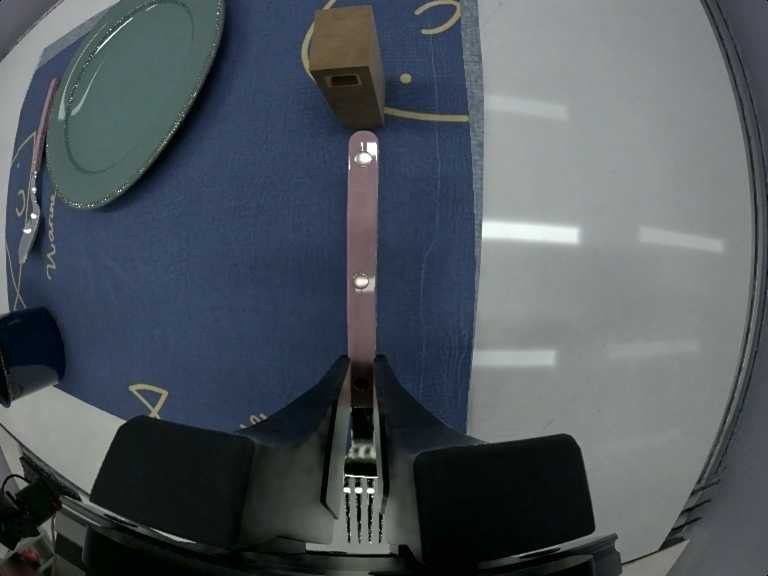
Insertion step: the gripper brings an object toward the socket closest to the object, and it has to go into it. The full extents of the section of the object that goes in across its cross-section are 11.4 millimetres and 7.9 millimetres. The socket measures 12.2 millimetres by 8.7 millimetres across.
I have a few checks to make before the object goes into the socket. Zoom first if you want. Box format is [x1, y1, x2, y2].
[250, 20, 480, 250]
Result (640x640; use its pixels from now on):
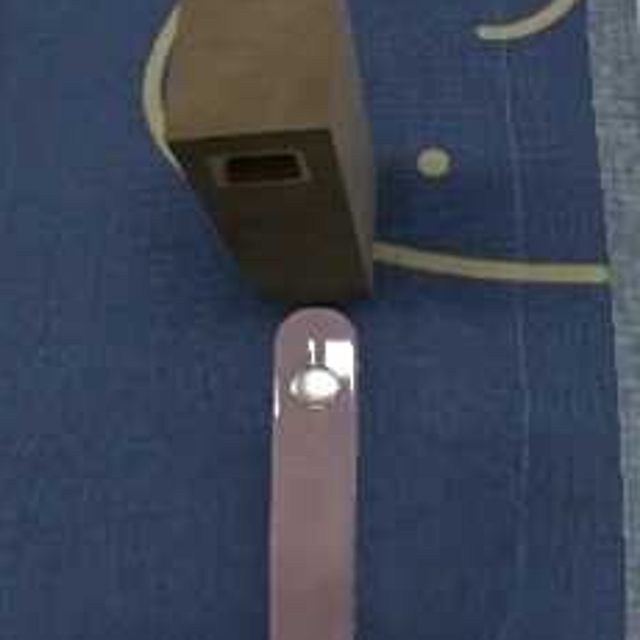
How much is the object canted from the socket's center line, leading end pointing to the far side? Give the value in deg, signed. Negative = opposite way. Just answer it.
-7
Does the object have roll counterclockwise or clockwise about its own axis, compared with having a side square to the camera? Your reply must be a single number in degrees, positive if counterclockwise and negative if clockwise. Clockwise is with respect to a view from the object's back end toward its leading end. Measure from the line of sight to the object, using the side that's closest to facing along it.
+3
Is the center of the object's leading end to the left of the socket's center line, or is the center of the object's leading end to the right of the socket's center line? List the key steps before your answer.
Leading end at [318, 312], socket at [258, 169]
Gap along the axis ≈ 25.3 mm
Pushed straight in, it lands at [323, 160]
Its miss has a component of 64.2 px right
Scale that way ≈ 6.78 px/mm
Offset = 64.2 / 6.78 = 9.5 mm
Final answer: right
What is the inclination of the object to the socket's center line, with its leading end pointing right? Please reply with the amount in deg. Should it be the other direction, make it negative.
-1
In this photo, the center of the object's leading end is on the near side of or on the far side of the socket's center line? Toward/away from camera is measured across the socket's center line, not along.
near side
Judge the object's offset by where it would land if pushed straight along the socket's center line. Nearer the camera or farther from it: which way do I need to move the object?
Farther from it.
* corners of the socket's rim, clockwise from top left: [212, 159], [294, 152], [303, 179], [225, 185]
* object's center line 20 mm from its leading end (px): [315, 451]
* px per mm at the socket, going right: 6.7
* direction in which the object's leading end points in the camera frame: [0.02, -0.97, -0.23]
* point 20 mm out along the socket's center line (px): [252, 286]
